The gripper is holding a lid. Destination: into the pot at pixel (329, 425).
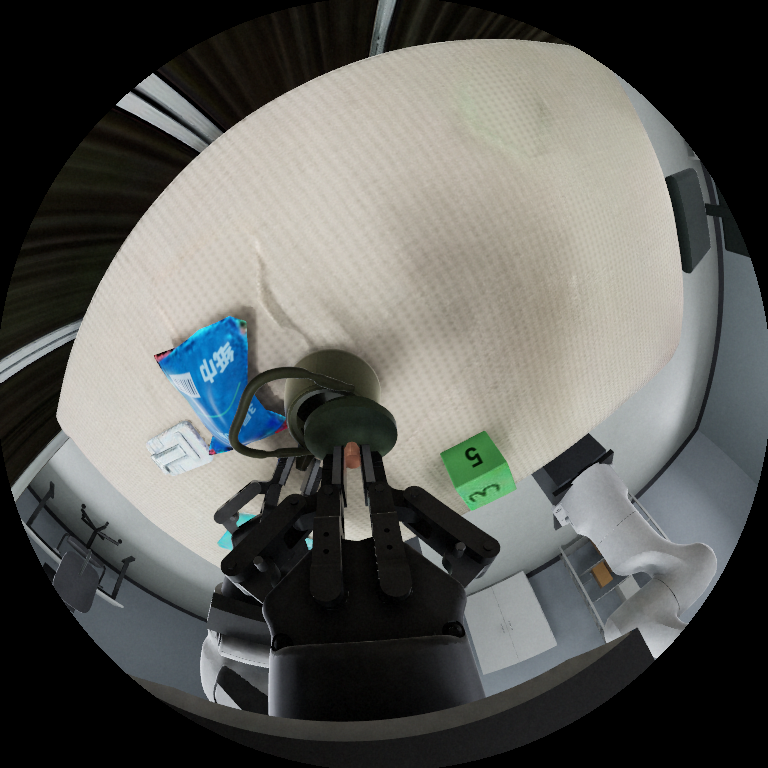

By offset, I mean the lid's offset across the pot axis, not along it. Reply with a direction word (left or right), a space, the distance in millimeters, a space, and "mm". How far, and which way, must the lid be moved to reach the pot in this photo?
left 16 mm
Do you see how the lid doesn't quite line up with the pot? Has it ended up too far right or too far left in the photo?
It's ended up too far right.
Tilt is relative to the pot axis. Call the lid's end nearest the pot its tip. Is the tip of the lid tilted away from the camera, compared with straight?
No
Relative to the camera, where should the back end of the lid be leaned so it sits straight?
Toward the camera
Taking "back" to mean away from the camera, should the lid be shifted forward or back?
back
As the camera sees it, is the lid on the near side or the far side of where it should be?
the near side
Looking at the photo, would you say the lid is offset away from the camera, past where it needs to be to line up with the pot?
No
